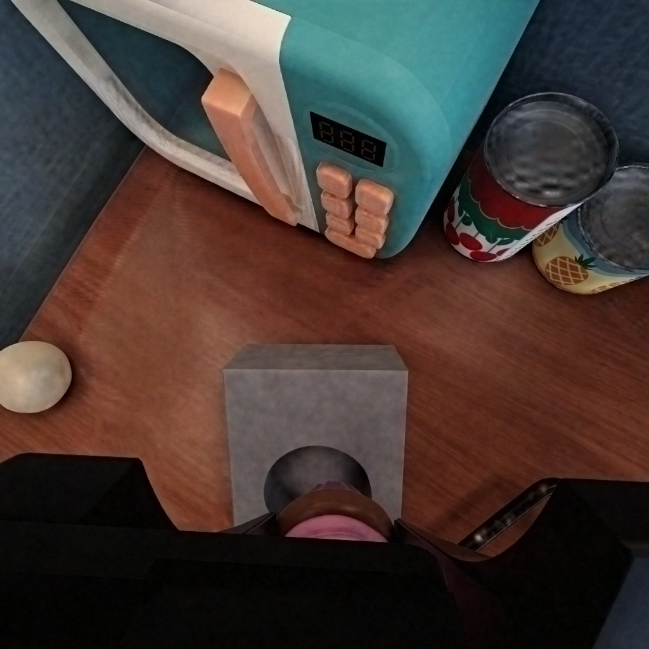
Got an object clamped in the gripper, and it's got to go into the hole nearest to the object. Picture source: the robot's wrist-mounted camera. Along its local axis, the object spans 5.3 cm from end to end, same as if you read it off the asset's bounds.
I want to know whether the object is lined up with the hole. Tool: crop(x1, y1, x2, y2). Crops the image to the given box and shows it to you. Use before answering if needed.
crop(190, 370, 420, 600)
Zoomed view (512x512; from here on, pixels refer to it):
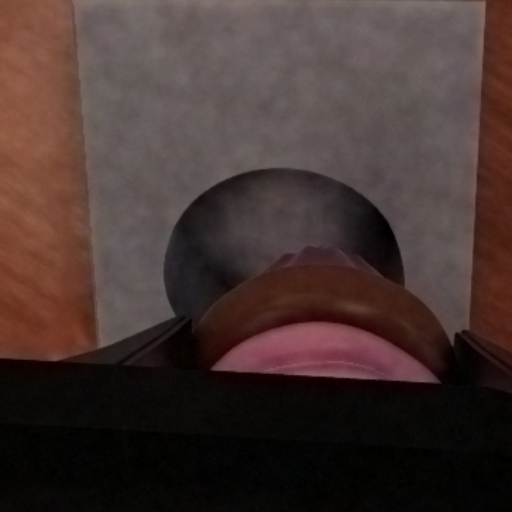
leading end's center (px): x=321, y=297
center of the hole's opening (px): x=284, y=277
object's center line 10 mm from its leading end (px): x=321, y=334
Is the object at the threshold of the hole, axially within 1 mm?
no
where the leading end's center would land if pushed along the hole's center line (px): x=321, y=277
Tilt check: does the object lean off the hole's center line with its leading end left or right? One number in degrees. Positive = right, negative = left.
-1
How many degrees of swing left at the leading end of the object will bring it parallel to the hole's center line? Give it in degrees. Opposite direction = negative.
-1
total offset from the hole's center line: 0.84 cm
